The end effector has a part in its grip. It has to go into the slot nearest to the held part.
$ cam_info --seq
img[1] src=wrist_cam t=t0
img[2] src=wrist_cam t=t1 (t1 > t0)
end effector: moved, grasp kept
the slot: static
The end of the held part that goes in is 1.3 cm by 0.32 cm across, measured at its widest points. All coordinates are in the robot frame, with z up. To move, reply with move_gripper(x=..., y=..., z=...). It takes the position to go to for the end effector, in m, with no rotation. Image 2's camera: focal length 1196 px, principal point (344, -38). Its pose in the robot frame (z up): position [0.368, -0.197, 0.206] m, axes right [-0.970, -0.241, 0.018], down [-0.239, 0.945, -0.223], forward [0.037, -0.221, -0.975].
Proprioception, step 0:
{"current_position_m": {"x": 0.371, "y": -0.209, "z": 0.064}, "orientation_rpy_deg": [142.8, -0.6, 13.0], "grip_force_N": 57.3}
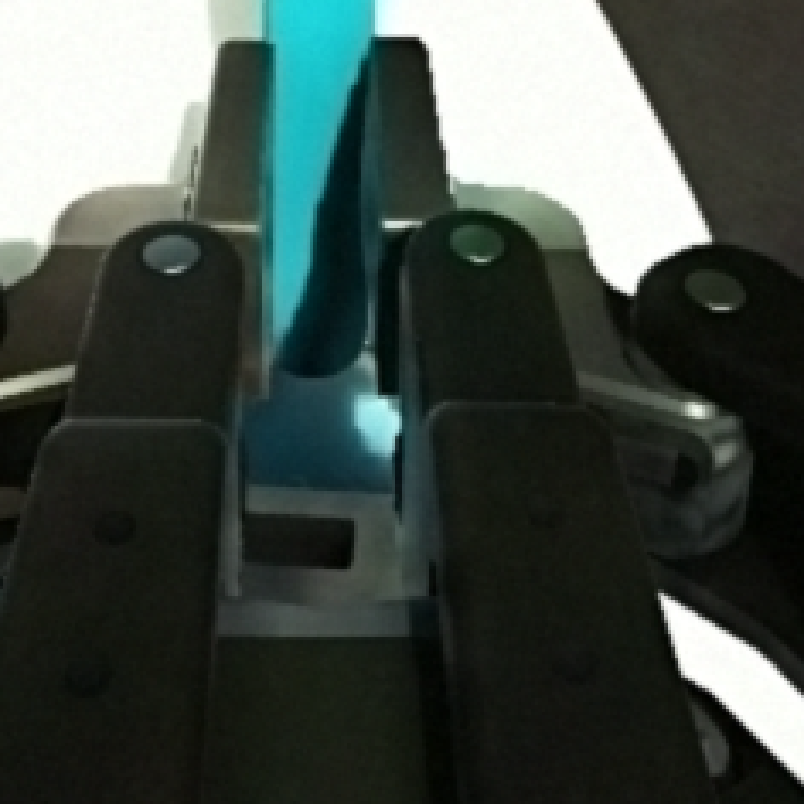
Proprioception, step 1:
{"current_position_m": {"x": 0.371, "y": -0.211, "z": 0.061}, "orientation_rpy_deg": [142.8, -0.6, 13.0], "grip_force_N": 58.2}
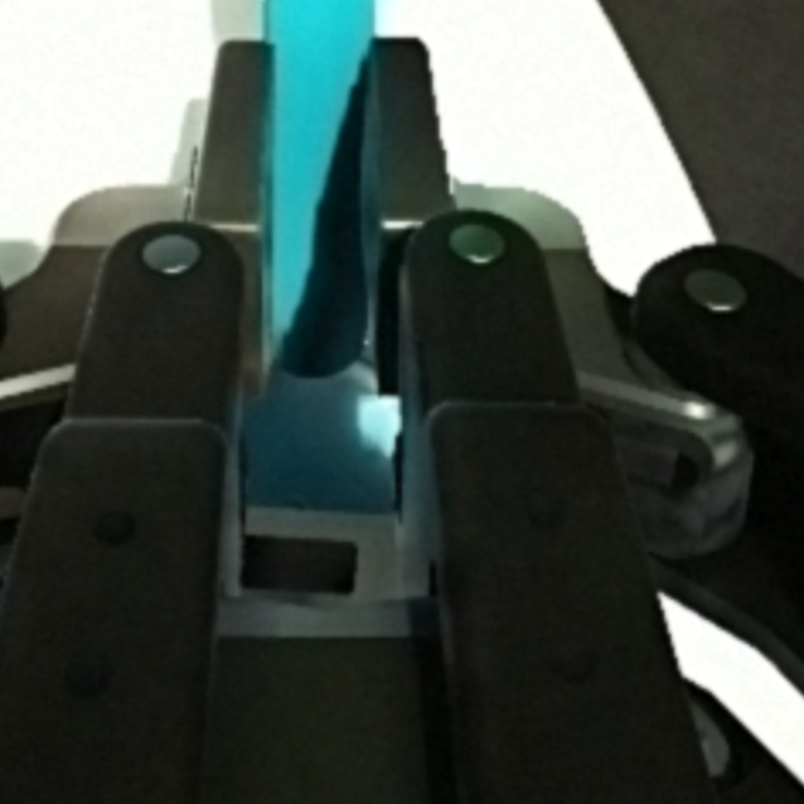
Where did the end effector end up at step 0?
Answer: {"x": 0.371, "y": -0.209, "z": 0.064}

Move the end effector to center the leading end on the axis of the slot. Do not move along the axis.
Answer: move_gripper(x=0.374, y=-0.208, z=0.065)
